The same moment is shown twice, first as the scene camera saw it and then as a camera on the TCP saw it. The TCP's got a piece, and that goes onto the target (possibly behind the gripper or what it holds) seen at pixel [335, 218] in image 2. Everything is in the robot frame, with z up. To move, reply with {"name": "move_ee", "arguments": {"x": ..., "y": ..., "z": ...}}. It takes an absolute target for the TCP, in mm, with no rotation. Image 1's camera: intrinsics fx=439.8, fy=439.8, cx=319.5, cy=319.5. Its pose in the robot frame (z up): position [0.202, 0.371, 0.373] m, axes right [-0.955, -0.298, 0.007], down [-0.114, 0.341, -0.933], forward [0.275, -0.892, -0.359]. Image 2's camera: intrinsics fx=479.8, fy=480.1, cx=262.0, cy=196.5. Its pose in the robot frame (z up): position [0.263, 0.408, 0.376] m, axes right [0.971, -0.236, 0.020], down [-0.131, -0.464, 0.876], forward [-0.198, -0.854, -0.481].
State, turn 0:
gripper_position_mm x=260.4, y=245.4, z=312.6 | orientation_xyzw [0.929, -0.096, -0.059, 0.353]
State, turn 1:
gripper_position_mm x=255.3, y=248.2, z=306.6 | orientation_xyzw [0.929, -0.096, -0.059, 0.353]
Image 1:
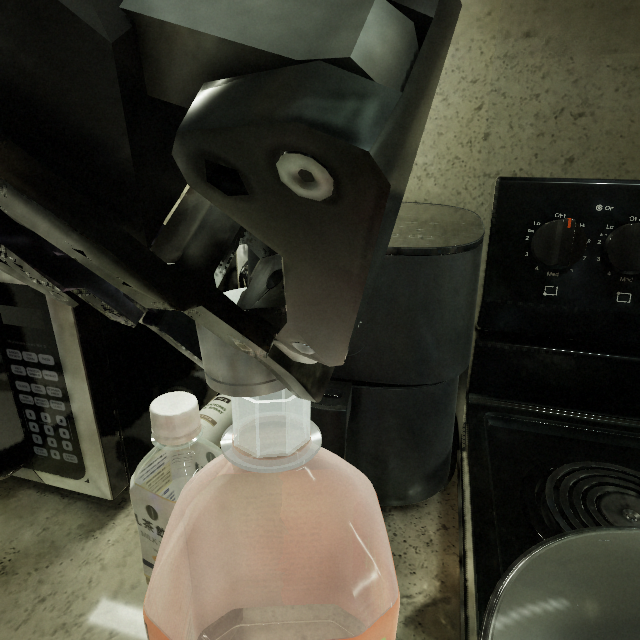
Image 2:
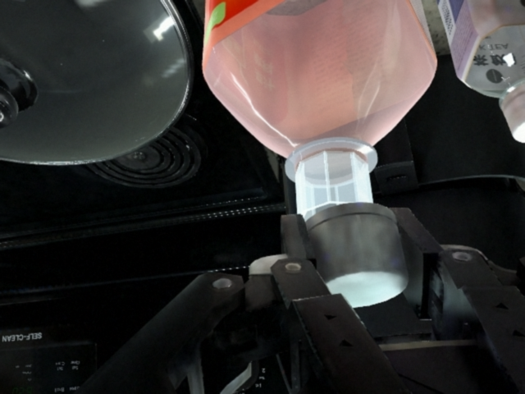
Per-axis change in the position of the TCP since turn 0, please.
x=-5.1, y=2.8, z=-6.0
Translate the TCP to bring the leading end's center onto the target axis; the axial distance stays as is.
{"name": "move_ee", "arguments": {"x": 251.3, "y": 246.6, "z": 306.6}}
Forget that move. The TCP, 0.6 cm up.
{"name": "move_ee", "arguments": {"x": 255.3, "y": 248.2, "z": 312.6}}
